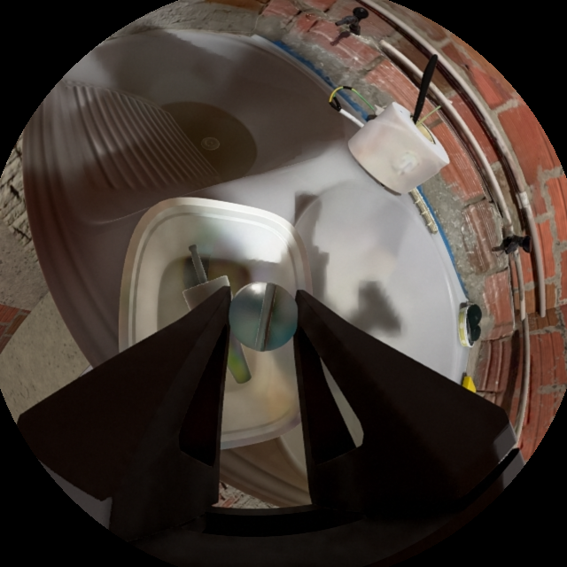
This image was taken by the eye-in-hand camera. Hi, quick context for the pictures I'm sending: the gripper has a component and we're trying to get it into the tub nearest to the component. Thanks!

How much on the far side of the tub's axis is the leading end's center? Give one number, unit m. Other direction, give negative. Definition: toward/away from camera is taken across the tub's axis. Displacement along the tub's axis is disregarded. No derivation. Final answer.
0.014

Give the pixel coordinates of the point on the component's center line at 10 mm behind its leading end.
(264, 317)

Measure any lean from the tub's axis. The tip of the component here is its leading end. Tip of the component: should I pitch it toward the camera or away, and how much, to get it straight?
Toward, 17.5°

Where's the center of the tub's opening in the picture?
(226, 323)

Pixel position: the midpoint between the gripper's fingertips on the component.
(262, 300)

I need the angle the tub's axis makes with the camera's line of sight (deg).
13.1 deg

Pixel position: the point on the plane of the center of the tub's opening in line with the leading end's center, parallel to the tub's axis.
(256, 315)

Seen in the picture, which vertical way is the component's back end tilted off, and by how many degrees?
Down, 6.5°

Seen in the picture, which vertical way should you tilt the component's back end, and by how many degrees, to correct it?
Up, 6.5°

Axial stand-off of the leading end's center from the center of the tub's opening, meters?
Can't tell exactly from nearly end-on: roughly 0.003 to 0.014 m. A side view would settle it.

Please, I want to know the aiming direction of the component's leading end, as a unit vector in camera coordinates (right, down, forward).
[-0.21, 0.06, 0.97]

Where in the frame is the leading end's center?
(261, 314)

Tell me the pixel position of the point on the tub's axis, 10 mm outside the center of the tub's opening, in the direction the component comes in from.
(232, 322)
